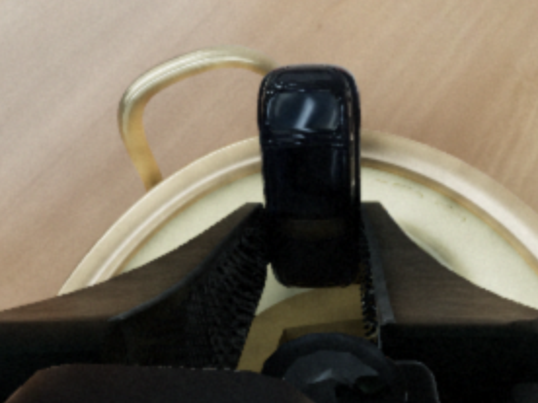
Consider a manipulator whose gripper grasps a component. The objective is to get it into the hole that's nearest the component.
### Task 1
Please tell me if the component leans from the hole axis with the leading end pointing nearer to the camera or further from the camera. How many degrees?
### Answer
Further, 11.2 degrees
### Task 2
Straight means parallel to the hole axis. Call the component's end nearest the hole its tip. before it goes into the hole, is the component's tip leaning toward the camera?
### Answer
no
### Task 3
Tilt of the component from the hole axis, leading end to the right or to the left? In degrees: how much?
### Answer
Left, 5.6 degrees
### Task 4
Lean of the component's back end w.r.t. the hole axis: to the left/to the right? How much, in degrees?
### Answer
Right, 5.6 degrees
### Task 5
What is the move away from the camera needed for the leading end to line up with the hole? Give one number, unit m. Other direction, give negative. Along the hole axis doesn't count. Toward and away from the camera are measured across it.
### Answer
0.0003
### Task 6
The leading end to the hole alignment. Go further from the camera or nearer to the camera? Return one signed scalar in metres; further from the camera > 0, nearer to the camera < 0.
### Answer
0.0003
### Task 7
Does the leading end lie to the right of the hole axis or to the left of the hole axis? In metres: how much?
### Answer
Right, 0.0007 m
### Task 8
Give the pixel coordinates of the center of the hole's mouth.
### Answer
(324, 337)
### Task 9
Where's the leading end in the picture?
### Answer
(317, 283)
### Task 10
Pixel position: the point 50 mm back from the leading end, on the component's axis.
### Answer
(311, 130)
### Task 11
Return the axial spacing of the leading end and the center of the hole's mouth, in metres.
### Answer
0.0178 m
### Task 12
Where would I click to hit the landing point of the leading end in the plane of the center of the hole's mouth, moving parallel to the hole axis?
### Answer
(326, 337)
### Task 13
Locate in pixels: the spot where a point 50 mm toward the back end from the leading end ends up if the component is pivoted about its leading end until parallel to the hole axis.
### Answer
(292, 125)
